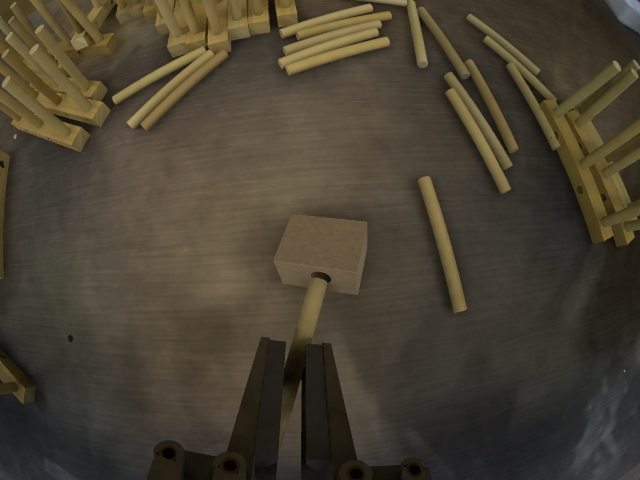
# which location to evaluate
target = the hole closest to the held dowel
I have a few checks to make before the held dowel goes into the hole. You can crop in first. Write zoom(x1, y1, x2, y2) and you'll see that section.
zoom(280, 250, 380, 350)
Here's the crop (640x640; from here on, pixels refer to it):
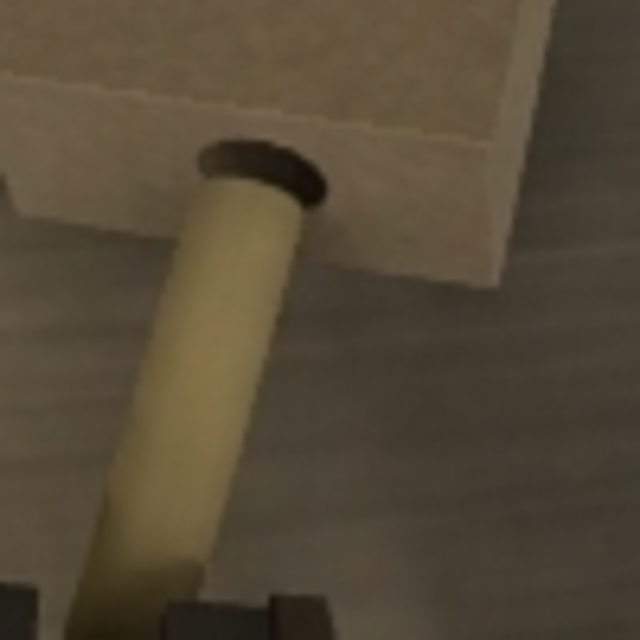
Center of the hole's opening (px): x=262, y=176
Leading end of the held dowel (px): x=251, y=197
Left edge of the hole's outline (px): x=196, y=157
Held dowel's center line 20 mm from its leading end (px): x=187, y=421
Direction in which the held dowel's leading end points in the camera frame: [0.25, -0.84, 0.47]

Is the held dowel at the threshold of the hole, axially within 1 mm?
Yes
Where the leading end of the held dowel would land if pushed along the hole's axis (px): x=253, y=189
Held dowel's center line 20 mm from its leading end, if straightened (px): x=189, y=410

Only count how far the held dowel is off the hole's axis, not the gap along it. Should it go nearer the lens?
Yes

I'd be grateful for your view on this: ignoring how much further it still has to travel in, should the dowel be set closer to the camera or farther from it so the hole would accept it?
closer

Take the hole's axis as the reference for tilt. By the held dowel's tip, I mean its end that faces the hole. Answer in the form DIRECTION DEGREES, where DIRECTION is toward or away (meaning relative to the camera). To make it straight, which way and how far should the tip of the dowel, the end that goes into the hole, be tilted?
away 8

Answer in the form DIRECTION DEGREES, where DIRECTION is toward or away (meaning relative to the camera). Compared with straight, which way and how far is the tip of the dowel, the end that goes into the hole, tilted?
toward 8
